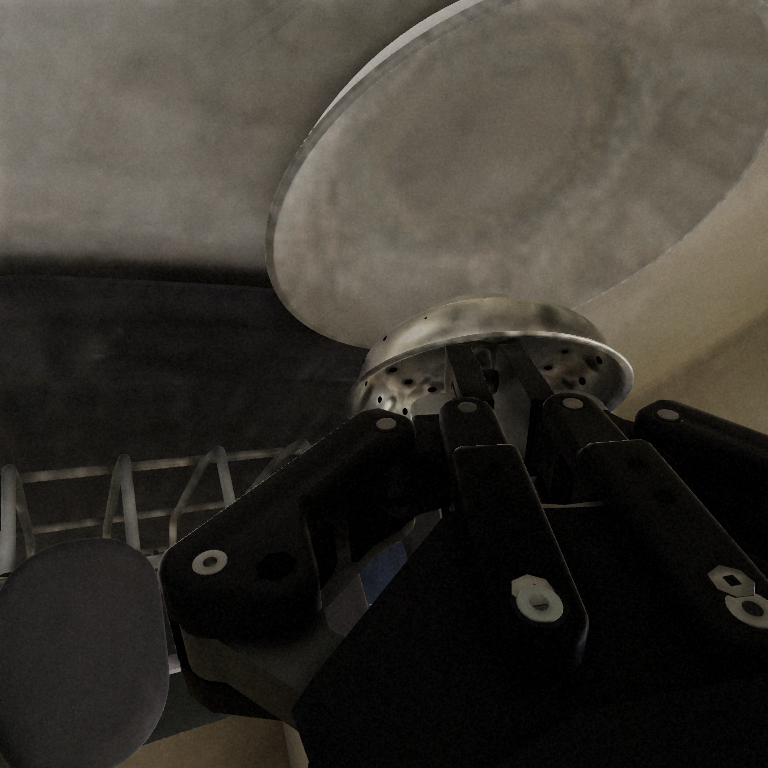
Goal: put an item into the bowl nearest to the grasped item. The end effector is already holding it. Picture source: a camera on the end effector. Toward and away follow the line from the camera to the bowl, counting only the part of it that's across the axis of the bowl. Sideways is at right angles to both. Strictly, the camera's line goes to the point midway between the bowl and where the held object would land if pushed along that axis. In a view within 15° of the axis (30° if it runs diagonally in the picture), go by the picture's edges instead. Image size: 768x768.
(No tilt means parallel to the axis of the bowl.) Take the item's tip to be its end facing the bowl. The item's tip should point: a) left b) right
a
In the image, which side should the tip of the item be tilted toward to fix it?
Left
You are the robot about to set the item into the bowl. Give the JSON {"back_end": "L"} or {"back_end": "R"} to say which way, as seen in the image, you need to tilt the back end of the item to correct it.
{"back_end": "R"}
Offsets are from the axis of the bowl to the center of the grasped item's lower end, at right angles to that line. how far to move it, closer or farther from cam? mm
closer, 18.9 mm
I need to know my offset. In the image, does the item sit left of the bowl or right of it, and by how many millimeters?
Left of it, 20.6 mm
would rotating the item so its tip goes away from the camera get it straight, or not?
no
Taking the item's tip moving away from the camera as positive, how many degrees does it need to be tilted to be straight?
-7°
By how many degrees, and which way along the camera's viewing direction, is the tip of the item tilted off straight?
7° away from the camera
